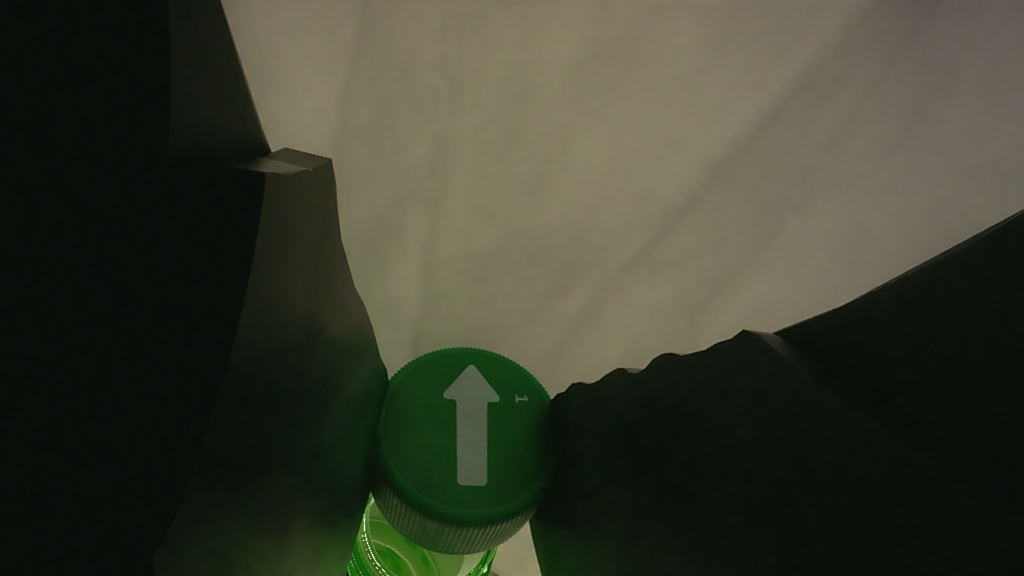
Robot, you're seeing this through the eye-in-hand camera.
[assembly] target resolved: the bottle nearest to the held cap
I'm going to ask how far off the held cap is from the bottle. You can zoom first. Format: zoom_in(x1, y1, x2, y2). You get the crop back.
zoom_in(340, 246, 670, 576)
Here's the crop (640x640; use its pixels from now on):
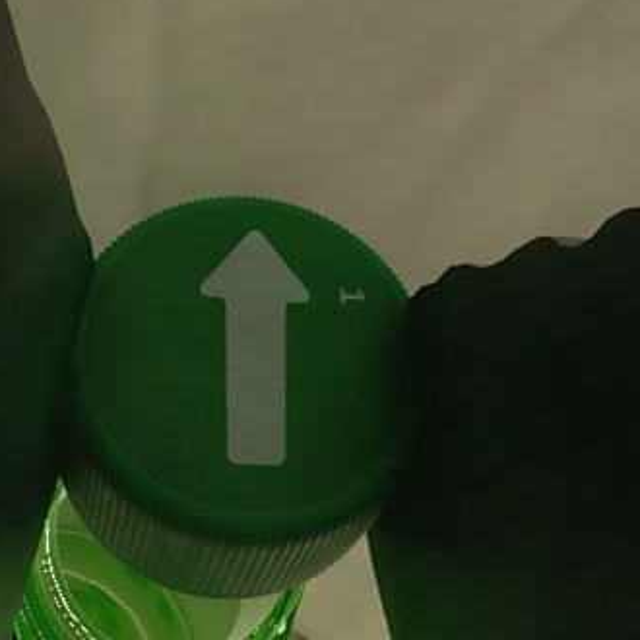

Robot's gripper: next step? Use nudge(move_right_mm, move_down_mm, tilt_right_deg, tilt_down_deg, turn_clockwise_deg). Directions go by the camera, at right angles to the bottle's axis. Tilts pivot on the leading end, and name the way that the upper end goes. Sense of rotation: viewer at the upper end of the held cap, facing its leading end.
nudge(-1.5, 6.3, 7, 3, 0)
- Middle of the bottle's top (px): (182, 517)
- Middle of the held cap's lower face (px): (231, 411)
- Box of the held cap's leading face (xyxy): [52, 265, 396, 600]
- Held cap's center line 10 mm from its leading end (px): (250, 355)
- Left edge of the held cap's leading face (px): (55, 395)
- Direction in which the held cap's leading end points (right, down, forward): [-0.23, 0.69, 0.68]
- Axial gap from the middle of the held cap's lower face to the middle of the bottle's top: 0.9 cm
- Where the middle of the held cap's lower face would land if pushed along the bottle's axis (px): (205, 448)
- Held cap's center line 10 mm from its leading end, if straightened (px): (265, 363)
